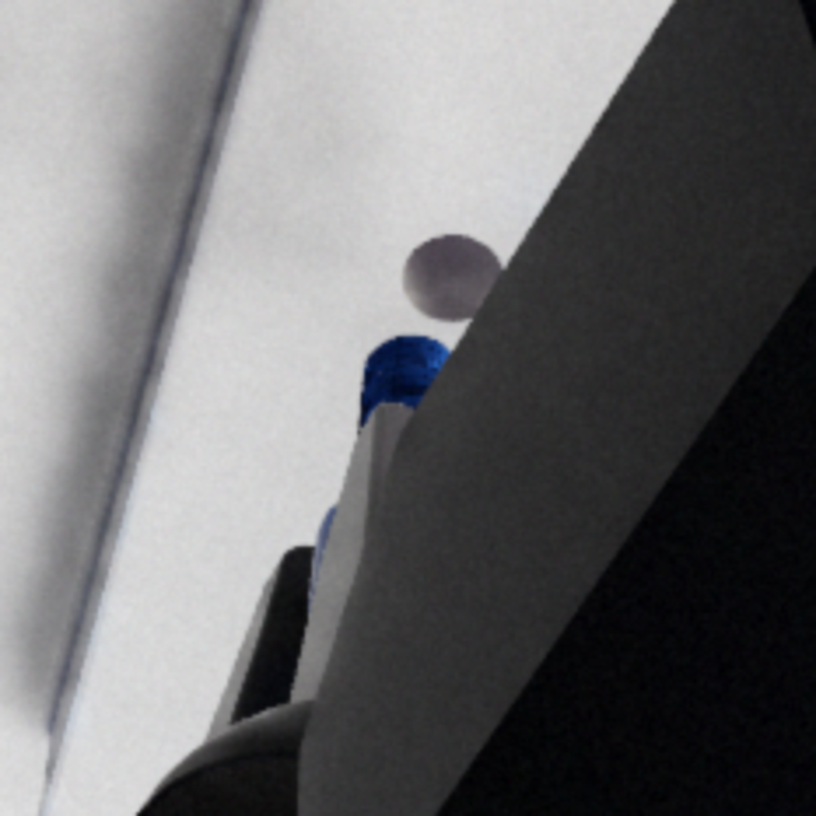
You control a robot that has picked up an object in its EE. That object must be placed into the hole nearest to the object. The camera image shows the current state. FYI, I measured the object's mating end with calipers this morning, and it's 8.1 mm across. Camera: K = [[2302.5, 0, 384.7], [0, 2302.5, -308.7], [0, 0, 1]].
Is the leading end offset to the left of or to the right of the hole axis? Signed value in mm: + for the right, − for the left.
-4

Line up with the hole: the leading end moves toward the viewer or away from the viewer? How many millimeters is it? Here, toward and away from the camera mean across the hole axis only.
1 mm away

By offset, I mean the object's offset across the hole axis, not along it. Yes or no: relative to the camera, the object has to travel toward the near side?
No
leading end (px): (411, 371)
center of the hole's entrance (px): (452, 279)
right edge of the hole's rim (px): (503, 276)
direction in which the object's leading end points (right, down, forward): [0.06, -0.37, 0.93]
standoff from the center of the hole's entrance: 14 mm
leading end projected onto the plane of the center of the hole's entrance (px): (408, 273)
